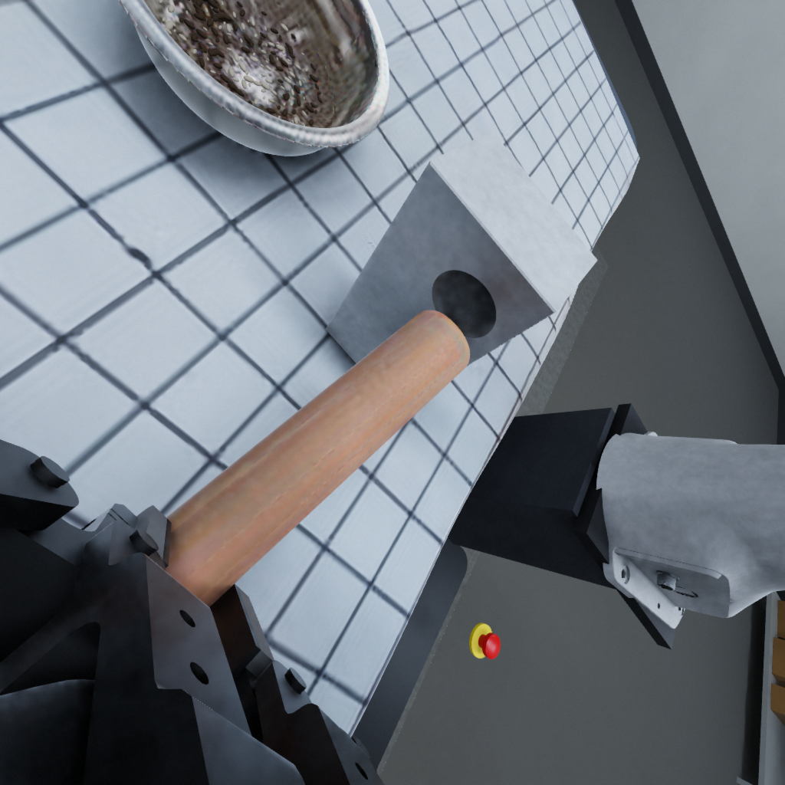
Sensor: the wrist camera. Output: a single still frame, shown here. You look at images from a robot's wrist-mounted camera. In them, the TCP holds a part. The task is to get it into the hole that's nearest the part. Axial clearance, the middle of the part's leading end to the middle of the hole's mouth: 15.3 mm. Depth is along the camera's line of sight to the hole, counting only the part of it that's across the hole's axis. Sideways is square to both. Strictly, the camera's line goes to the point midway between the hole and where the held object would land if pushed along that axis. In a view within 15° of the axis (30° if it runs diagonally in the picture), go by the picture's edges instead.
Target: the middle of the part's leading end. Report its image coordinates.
(446, 336)

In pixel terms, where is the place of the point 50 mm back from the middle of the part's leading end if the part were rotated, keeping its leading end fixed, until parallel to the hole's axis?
(361, 417)

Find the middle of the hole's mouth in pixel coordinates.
(462, 305)

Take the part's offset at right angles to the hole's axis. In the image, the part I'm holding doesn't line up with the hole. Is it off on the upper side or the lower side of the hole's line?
lower

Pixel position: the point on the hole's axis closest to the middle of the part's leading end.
(441, 324)

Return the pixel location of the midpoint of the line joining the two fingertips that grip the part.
(167, 590)

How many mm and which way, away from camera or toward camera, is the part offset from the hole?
2.4 mm away from the camera.

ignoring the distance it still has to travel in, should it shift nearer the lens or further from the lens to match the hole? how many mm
nearer the lens, 2.4 mm

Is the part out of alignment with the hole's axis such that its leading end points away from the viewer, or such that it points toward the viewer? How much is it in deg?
Toward, 12 degrees

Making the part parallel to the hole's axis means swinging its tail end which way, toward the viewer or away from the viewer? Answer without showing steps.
Toward

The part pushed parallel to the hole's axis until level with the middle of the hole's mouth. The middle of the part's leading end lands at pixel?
(466, 317)

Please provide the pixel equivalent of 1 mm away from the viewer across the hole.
1.9

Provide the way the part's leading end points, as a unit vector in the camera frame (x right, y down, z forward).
[0.71, -0.62, 0.34]
